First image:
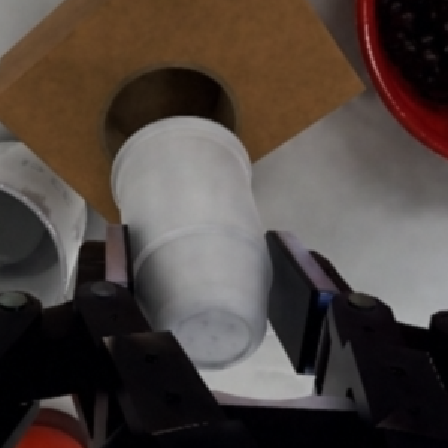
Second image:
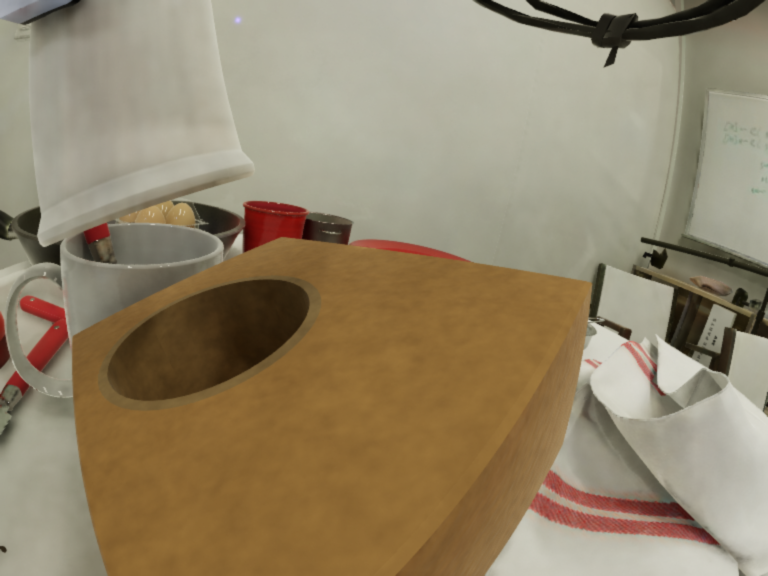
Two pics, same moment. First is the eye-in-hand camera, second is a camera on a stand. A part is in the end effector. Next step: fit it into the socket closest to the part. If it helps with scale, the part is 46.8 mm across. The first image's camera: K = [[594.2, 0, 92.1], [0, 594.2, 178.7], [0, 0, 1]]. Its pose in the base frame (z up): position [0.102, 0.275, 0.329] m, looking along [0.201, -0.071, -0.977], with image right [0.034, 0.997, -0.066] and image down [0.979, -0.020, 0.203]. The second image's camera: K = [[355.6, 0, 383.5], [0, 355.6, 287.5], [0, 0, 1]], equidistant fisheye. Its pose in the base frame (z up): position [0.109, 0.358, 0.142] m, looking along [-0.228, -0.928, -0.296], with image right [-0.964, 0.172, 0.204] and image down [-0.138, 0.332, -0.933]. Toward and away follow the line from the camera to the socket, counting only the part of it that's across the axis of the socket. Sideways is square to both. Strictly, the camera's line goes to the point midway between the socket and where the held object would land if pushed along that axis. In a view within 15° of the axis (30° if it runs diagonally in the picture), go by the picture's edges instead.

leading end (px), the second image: (147, 206)
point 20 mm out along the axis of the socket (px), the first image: (176, 156)
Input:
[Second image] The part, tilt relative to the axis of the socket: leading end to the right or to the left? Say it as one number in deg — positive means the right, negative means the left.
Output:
-1.5
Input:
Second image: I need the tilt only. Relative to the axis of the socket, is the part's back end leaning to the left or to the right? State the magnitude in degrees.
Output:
right, 1.5°
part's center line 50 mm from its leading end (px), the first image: (199, 277)
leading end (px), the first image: (180, 177)
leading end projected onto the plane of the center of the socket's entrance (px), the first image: (170, 136)
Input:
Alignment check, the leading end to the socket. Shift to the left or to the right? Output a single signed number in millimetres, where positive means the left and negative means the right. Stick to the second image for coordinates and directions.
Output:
-3
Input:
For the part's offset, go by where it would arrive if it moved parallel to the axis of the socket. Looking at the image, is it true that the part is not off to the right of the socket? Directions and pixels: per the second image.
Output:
Yes
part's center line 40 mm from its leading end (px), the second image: (120, 24)
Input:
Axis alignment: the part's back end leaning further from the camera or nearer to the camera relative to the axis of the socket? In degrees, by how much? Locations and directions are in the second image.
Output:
further, 1.1°
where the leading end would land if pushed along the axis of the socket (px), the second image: (190, 330)
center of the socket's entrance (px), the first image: (169, 129)
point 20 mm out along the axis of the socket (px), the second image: (172, 241)
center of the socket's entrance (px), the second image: (203, 327)
